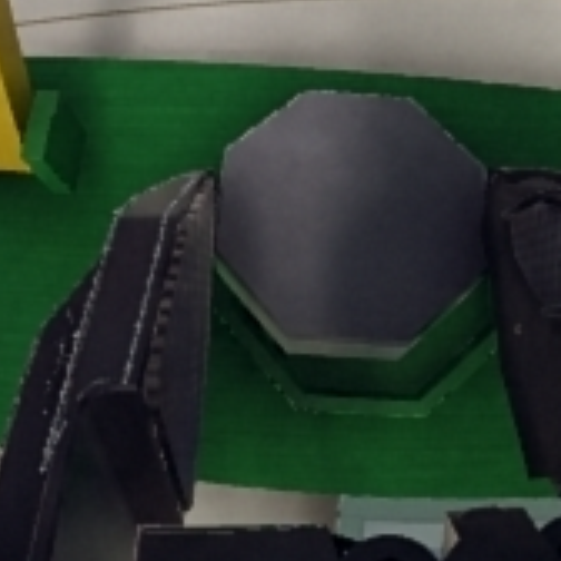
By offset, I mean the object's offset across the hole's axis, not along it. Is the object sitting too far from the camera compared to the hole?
Yes
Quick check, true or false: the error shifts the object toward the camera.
False
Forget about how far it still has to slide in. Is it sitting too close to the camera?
No
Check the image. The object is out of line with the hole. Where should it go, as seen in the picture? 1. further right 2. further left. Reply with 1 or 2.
1
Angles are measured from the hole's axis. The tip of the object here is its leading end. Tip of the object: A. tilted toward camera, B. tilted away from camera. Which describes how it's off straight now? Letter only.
A
